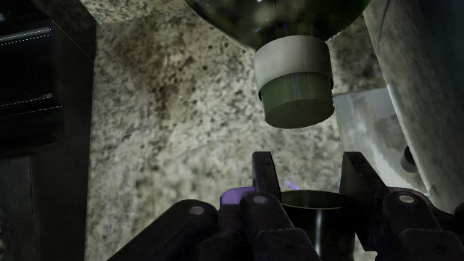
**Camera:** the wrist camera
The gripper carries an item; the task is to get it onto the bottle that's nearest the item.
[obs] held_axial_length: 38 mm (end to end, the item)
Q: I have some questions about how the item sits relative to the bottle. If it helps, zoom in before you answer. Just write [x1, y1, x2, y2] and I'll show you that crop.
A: [180, 21, 420, 261]
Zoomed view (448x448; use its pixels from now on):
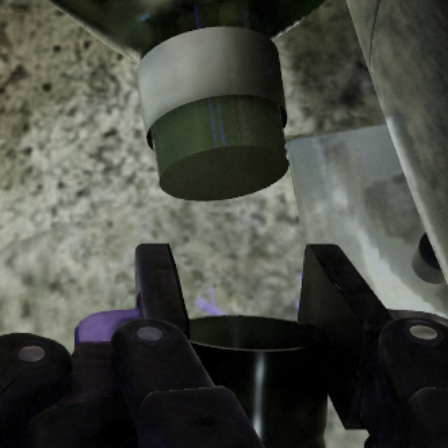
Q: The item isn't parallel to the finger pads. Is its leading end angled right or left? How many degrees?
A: 0 degrees
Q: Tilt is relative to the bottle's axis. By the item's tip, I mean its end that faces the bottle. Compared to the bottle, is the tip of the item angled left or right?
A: Right.
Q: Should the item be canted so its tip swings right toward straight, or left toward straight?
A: Left
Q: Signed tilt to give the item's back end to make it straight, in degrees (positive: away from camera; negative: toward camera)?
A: -26°
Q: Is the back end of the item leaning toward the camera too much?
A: No
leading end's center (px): [247, 331]
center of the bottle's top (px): [223, 175]
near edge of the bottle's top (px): [219, 147]
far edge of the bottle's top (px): [227, 199]
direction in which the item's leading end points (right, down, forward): [0.01, -1.00, -0.07]
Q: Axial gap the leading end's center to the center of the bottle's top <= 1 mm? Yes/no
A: no
